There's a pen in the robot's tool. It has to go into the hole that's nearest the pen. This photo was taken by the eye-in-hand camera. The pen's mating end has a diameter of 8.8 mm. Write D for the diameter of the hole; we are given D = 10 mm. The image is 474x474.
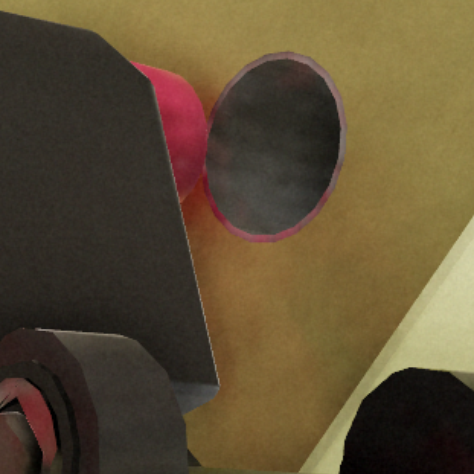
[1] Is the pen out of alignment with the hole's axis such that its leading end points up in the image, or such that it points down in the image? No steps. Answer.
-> Up

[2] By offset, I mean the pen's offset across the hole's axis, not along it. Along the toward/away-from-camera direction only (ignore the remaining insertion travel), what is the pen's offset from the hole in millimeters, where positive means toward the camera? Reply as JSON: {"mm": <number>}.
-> {"mm": -6.3}

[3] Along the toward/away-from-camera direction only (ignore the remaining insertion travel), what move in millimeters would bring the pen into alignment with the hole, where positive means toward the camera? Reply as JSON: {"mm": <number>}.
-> {"mm": 6.3}
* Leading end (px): [176, 140]
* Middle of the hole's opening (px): [269, 146]
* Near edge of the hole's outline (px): [337, 162]
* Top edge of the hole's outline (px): [291, 58]
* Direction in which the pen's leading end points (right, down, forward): [0.84, 0.05, 0.54]
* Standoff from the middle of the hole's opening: 1.2 mm
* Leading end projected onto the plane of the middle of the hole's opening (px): [191, 144]
